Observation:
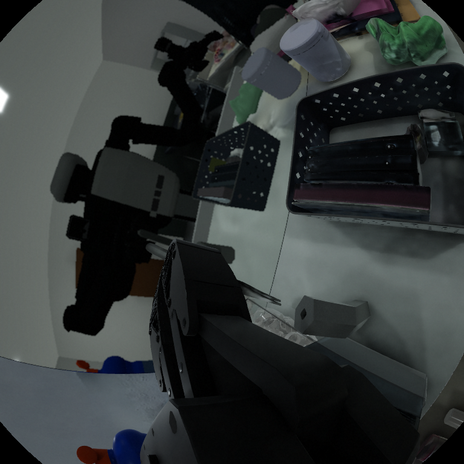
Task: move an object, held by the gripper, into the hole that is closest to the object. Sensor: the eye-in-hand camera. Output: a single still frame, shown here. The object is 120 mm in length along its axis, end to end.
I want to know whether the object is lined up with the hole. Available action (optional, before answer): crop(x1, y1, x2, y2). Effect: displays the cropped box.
crop(240, 260, 340, 360)
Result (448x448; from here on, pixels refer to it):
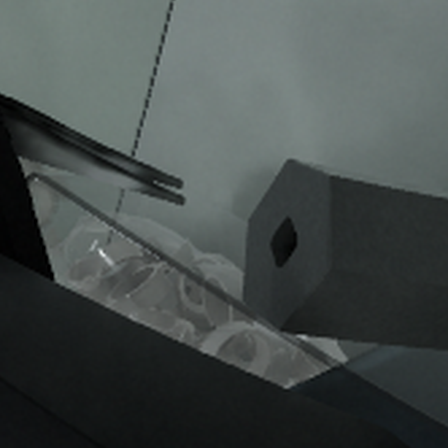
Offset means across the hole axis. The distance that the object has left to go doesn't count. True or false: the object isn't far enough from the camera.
False
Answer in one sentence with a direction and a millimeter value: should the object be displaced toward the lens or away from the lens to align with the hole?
It should be displaced 8.6 mm toward the lens.
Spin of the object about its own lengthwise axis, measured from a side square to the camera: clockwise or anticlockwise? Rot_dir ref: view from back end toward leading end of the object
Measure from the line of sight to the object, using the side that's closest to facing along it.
clockwise
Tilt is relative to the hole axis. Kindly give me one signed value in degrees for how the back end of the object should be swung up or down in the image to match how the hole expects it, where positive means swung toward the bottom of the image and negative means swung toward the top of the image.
+7°
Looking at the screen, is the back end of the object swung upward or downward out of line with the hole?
upward
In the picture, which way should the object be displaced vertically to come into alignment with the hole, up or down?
Down
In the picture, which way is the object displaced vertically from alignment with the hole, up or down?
Up
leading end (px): (182, 192)
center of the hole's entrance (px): (283, 242)
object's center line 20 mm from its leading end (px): (88, 157)
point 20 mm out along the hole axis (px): (189, 224)
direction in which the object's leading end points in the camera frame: [0.91, 0.40, 0.05]
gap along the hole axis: 19.1 mm
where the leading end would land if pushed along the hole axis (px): (269, 211)
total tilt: 7°
